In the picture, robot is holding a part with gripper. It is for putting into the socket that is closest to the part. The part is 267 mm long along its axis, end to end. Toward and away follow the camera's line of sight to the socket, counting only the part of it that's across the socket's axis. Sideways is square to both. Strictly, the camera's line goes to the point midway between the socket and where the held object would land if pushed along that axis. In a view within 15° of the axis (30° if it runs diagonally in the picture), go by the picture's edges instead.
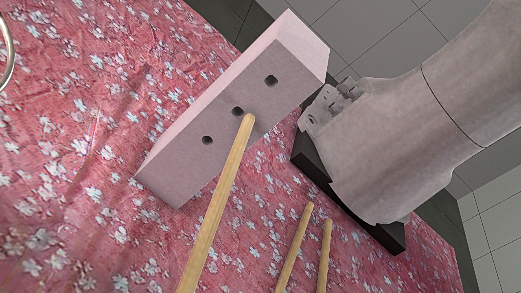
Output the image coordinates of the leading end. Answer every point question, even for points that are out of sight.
(250,116)
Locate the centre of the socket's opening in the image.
(237,112)
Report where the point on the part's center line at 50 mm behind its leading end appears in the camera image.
(234,158)
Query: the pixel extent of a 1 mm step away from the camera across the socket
1.3
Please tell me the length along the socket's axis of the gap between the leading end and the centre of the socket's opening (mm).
4.0 mm
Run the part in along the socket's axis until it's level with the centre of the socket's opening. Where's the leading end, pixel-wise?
(251,113)
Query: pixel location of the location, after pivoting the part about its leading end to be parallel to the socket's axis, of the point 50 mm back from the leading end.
(233,159)
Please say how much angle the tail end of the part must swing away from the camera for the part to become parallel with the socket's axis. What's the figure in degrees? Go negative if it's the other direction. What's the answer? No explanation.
1
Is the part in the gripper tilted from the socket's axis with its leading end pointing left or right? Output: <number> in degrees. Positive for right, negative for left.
0
